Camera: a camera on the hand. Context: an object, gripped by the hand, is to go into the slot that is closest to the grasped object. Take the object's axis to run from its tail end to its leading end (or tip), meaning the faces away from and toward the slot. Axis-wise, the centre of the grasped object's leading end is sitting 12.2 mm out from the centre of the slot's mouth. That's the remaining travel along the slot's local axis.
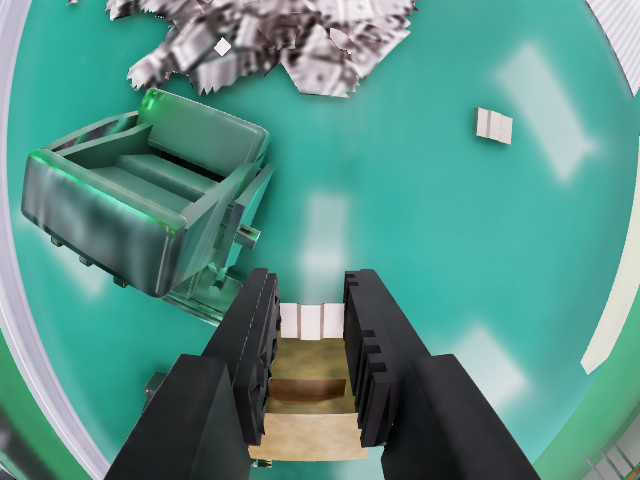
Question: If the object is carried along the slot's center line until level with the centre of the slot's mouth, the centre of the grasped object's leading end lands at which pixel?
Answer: (312, 371)
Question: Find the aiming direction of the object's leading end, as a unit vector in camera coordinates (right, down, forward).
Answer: [-0.02, 0.96, 0.28]
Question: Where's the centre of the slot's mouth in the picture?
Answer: (303, 391)
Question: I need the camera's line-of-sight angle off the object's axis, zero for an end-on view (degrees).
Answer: 54°
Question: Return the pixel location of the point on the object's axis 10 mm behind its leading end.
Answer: (313, 302)
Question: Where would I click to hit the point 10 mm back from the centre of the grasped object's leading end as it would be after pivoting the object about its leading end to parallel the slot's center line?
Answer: (313, 302)
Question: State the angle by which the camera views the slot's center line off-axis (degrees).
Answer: 44°
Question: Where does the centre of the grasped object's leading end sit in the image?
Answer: (313, 336)
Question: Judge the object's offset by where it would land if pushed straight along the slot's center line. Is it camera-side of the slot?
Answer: No.
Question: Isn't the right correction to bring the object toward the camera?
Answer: Yes
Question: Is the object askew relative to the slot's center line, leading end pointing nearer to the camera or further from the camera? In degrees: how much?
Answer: 0°
